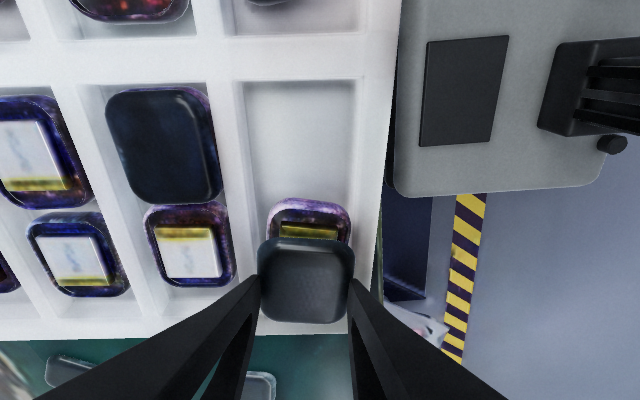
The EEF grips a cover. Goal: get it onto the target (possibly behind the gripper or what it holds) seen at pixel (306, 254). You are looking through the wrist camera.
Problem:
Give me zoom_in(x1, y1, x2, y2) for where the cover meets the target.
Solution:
zoom_in(200, 190, 380, 370)
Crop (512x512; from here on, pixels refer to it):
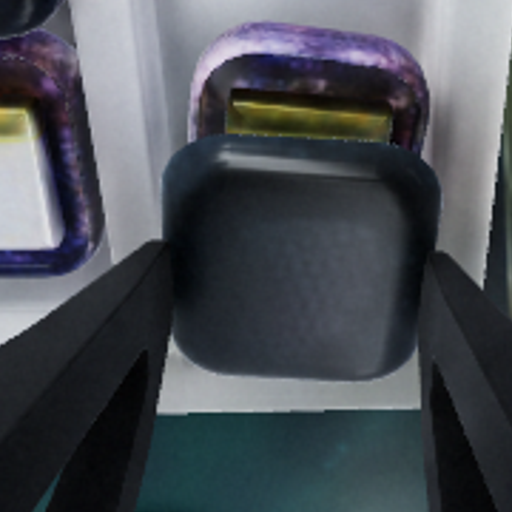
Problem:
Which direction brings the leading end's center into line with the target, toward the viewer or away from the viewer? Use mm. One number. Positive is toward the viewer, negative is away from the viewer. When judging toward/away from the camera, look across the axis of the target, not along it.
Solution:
0.1
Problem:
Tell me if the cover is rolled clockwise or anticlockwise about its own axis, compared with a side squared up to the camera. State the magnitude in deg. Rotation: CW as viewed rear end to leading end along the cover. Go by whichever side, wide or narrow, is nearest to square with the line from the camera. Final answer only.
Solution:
1° anticlockwise
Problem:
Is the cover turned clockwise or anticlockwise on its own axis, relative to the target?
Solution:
anticlockwise
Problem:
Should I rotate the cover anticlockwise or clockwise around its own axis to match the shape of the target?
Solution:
clockwise
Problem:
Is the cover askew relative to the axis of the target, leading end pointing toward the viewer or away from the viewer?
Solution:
toward
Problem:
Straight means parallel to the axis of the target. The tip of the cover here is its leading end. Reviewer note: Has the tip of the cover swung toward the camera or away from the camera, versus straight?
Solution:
The tip has swung 4° toward the camera.
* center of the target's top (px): (303, 182)
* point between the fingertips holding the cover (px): (297, 281)
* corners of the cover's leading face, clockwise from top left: (155, 128), (452, 144), (415, 376), (171, 364)
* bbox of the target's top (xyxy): [218, 99, 395, 257]
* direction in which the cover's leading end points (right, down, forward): [0.01, -0.50, 0.87]
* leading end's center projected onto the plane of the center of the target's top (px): (303, 182)
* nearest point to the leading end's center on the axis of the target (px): (297, 264)
